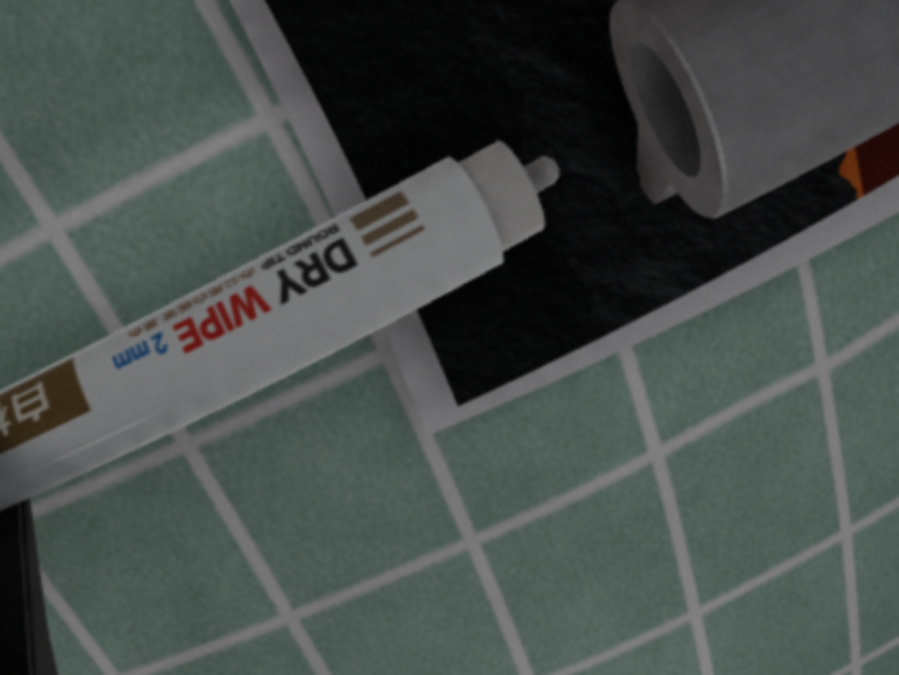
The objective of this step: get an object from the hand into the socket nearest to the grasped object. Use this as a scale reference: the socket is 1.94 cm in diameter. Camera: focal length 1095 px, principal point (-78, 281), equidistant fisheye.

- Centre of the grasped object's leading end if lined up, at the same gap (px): (556, 162)
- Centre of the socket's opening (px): (664, 109)
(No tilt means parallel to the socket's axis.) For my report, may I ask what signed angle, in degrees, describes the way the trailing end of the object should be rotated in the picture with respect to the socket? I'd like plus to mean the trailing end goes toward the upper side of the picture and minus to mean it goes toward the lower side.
+4°
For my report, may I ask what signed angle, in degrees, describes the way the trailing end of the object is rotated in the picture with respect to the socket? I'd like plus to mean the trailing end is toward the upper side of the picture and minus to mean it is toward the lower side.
-4°
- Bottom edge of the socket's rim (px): (694, 177)
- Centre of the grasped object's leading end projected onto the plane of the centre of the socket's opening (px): (665, 112)
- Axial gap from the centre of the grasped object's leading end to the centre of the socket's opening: 17 mm
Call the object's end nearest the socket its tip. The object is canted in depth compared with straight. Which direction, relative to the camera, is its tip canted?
Away from the camera
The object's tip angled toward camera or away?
away
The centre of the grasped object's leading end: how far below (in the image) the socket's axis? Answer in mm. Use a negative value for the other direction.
0
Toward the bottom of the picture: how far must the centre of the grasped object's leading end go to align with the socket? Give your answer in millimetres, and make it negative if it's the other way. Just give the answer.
0
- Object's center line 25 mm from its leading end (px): (398, 251)
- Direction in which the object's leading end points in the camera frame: [0.85, -0.45, -0.28]
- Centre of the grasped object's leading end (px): (557, 164)
